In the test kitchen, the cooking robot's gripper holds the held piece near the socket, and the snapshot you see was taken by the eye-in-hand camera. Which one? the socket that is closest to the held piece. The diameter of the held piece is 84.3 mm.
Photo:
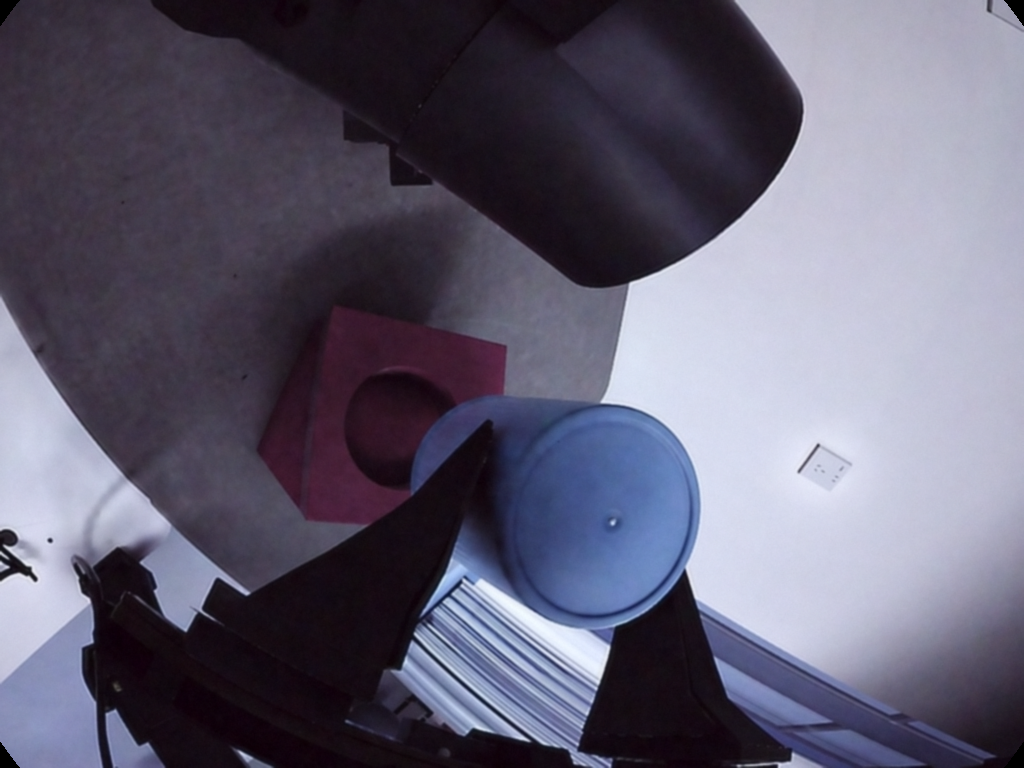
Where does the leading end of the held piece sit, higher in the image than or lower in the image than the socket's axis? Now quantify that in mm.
30.8 mm lower
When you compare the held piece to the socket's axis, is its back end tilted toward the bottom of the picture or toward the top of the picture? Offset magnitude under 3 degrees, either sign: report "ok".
ok
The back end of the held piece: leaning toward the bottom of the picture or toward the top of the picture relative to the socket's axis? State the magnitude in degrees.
1 degree down
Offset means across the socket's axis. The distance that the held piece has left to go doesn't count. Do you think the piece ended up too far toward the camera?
No
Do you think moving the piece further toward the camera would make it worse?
No
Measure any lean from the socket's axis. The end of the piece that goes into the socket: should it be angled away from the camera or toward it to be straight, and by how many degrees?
Toward the camera, 17°
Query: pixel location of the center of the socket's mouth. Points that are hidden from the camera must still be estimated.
(405, 428)
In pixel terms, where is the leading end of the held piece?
(500, 484)
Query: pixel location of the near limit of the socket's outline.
(344, 424)
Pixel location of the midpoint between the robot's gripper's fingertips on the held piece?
(577, 485)
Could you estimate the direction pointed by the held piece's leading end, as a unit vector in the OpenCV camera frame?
[-0.27, 0.14, 0.95]
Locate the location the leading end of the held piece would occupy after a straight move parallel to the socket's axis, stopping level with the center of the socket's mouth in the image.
(419, 472)
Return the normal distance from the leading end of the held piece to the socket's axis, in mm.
32.5
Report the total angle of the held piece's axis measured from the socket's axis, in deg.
17
